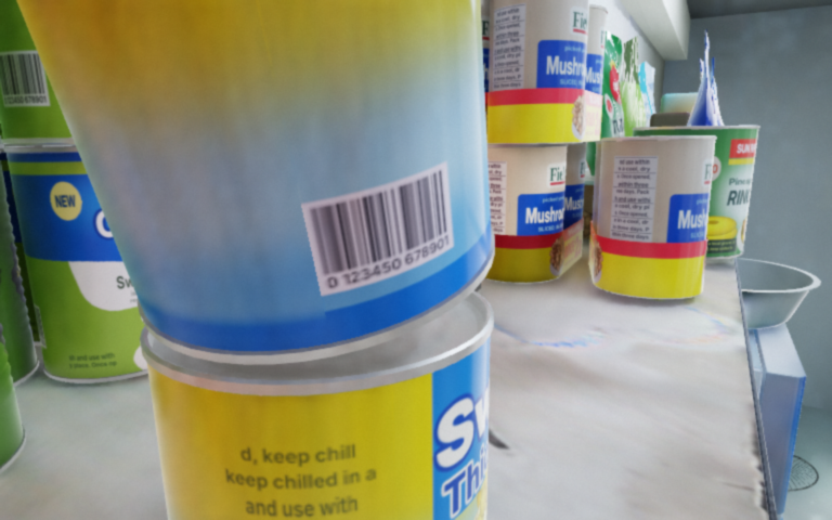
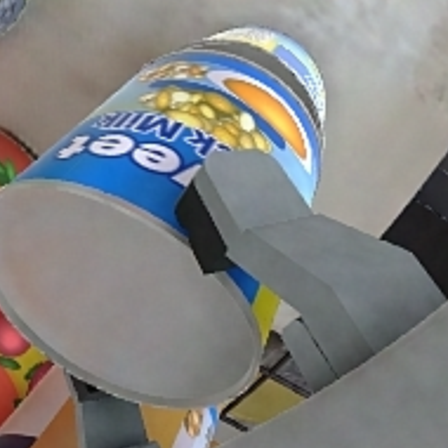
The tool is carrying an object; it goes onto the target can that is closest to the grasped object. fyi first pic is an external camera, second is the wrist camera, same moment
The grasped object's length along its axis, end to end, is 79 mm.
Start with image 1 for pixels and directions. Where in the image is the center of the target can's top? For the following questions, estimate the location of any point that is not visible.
[325, 308]

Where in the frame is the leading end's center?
[323, 257]

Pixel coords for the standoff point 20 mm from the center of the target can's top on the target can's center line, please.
[320, 220]

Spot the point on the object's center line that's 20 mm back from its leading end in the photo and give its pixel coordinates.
[304, 170]

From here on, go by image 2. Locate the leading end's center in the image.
[213, 151]

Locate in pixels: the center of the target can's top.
[220, 141]

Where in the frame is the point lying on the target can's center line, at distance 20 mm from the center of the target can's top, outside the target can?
[207, 158]

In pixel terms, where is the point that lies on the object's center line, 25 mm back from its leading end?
[186, 192]

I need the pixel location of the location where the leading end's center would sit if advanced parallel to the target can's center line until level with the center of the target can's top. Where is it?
[220, 141]

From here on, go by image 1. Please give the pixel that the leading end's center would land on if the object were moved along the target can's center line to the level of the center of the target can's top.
[326, 308]

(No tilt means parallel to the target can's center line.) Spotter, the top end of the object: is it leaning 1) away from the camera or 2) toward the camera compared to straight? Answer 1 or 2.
2

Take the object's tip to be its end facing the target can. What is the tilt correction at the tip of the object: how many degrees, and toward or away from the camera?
13° toward the camera

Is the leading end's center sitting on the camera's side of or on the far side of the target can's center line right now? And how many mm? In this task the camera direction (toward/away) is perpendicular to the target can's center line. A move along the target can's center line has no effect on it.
0.0 mm

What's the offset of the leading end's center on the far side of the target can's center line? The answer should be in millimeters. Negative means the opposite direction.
0.0

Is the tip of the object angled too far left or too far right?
Too far right

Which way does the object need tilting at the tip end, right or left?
Left

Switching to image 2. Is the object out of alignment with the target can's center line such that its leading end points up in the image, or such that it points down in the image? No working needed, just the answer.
up

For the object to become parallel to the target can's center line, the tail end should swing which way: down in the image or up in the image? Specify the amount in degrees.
14° up
